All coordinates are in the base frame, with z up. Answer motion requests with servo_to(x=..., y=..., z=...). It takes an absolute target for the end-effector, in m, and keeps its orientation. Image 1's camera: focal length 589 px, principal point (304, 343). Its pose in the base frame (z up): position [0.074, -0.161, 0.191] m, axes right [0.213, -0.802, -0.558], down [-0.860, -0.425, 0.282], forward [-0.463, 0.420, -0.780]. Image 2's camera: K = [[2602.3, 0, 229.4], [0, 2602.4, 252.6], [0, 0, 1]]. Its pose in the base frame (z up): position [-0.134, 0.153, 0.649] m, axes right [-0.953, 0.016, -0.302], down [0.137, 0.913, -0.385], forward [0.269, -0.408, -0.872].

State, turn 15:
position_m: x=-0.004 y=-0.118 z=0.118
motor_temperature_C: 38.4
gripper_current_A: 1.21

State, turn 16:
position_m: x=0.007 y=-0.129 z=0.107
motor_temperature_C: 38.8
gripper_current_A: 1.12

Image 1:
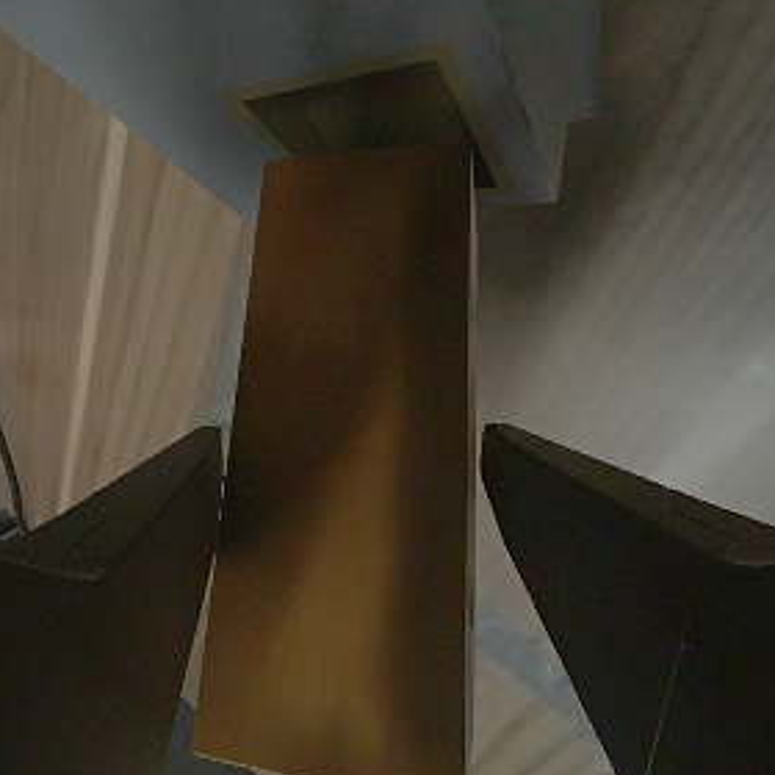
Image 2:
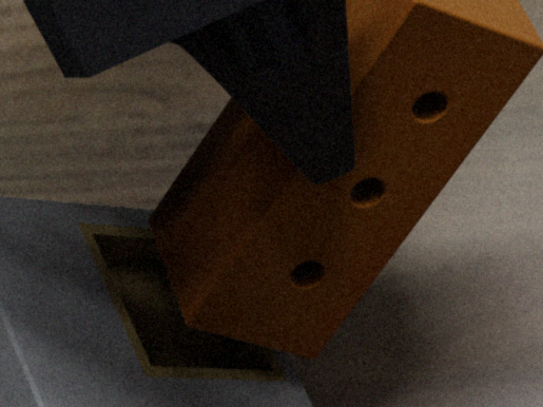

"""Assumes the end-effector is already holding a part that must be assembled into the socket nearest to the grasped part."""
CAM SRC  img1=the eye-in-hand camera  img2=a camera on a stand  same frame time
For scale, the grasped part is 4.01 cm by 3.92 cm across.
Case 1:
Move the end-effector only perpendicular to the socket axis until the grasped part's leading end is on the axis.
servo_to(x=0.013, y=-0.128, z=0.115)

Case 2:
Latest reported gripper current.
1.12 A
